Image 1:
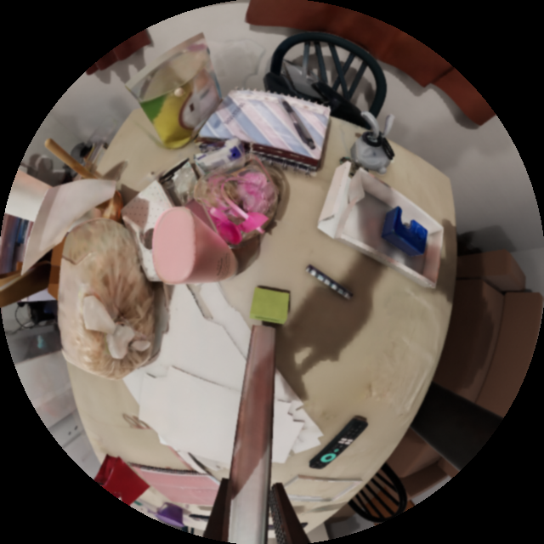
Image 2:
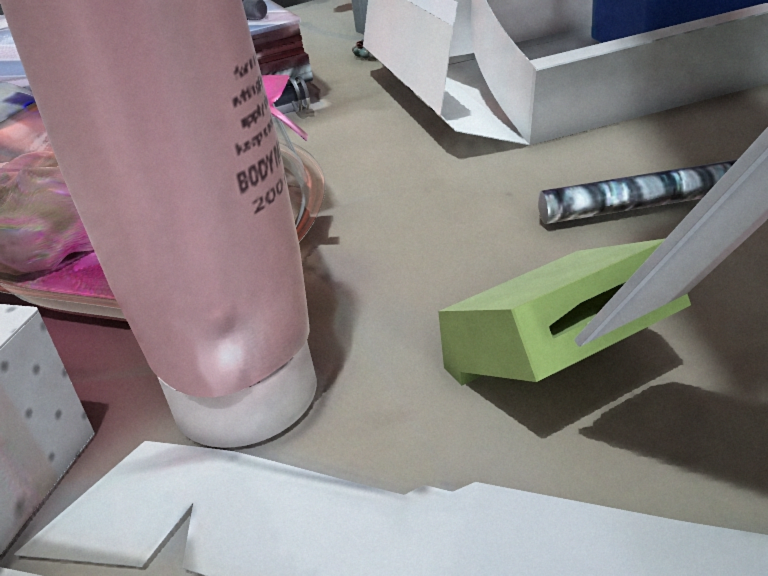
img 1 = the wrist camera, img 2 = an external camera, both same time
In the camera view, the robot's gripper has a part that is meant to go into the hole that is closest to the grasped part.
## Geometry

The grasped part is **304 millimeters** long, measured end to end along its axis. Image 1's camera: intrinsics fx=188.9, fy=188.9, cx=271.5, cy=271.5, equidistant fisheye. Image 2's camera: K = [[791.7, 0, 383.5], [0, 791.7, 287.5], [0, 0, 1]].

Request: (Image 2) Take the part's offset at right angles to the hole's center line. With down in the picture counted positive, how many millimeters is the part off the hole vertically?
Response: 3 mm

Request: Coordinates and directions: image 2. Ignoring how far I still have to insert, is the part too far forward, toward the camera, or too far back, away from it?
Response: It's too far forward.

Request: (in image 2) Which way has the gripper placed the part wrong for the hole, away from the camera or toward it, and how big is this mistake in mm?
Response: Toward the camera, 2 mm.

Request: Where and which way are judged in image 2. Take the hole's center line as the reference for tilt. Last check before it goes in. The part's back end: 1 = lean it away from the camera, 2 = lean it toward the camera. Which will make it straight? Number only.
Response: 1

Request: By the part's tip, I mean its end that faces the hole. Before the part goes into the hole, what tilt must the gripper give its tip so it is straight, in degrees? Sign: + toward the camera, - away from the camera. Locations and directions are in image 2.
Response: +10°

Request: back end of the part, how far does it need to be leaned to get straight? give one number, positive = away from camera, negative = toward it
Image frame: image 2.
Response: +10°

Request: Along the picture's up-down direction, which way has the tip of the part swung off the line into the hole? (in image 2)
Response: Downward
